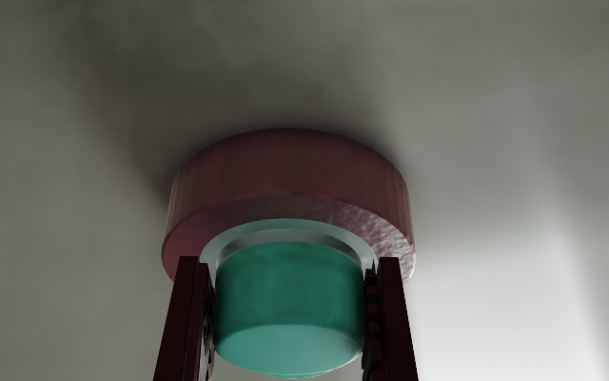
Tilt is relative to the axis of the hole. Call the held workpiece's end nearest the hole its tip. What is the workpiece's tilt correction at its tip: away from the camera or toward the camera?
The tip needs 2° away from the camera.
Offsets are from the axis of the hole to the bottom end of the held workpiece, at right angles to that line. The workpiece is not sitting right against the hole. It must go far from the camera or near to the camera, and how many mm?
Far from the camera, by 11.1 mm.
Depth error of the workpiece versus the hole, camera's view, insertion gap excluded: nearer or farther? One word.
nearer
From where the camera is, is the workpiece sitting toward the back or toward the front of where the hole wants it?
front
